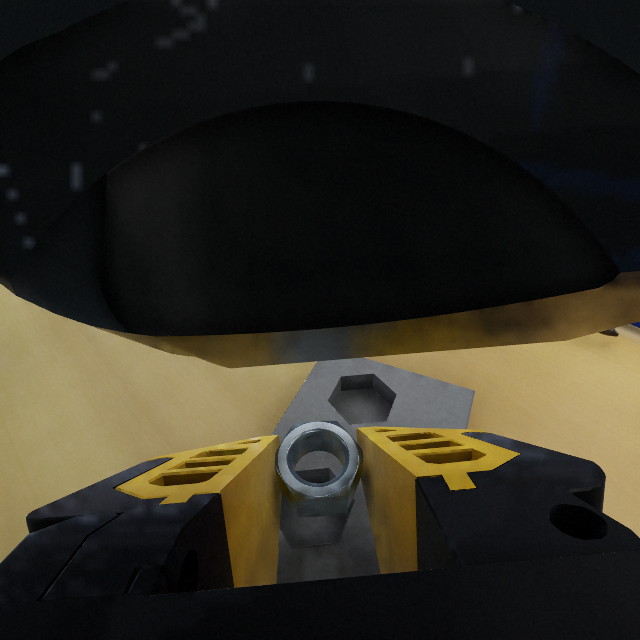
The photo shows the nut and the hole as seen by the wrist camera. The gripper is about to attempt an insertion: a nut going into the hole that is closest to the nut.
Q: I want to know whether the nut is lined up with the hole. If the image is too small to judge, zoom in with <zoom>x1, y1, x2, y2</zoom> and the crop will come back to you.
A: <zoom>250, 370, 440, 560</zoom>
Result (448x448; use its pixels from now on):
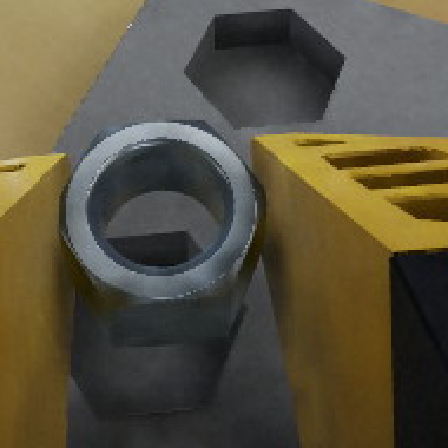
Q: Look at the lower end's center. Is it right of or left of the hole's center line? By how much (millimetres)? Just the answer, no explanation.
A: right, 3.0 mm
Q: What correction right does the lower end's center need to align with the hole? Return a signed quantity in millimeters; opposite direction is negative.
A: -3.0
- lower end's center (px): [162, 251]
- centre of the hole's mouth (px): [145, 318]
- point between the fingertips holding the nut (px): [160, 188]
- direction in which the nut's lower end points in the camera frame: [0.02, 0.74, 0.67]
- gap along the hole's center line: 17.5 mm
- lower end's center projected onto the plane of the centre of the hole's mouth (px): [168, 317]
